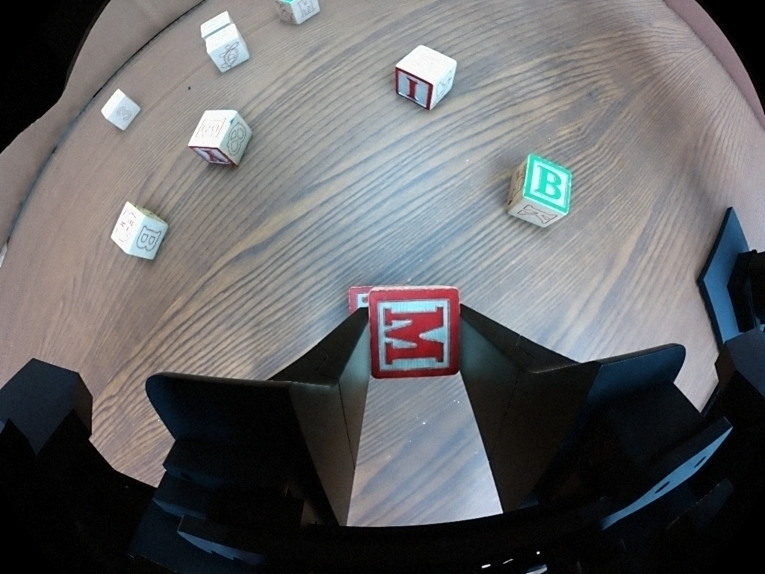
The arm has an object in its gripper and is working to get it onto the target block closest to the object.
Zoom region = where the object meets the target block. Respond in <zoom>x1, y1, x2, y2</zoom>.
<zoom>320, 200, 520, 400</zoom>
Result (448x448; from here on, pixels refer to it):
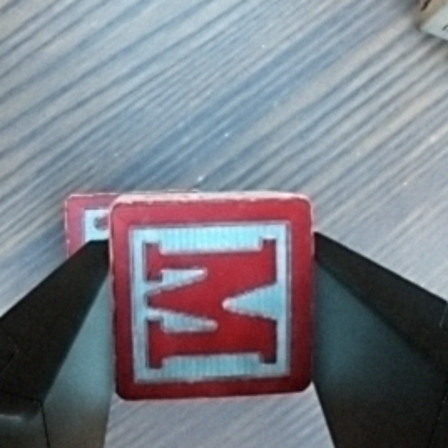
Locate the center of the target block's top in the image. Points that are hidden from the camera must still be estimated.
[136, 261]
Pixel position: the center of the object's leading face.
[197, 272]
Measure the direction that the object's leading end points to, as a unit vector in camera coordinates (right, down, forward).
[0.00, -0.03, 1.00]
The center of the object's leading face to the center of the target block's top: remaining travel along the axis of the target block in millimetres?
Hard to tell when looking along the axis: probably 13 to 28 mm. A side view would help.
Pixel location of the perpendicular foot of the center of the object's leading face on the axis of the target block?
[132, 263]
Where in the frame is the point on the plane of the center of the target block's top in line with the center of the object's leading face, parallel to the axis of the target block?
[194, 269]
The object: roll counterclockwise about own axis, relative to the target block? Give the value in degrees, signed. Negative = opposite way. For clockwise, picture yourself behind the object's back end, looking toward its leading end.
-0.9
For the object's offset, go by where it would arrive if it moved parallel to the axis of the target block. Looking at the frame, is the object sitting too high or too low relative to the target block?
Too low
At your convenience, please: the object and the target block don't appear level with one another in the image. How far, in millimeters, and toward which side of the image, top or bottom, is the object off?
Toward the bottom, 1.7 mm
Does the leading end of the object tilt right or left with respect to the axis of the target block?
Left
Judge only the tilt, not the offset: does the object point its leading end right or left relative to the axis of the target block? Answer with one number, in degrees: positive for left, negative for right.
+2.2
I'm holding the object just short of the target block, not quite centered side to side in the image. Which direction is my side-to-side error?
Rightward.
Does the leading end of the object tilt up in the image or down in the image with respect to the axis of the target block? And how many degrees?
6.3° up
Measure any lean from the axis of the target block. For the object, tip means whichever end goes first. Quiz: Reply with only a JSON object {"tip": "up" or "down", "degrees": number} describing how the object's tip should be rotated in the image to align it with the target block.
{"tip": "down", "degrees": 6.3}
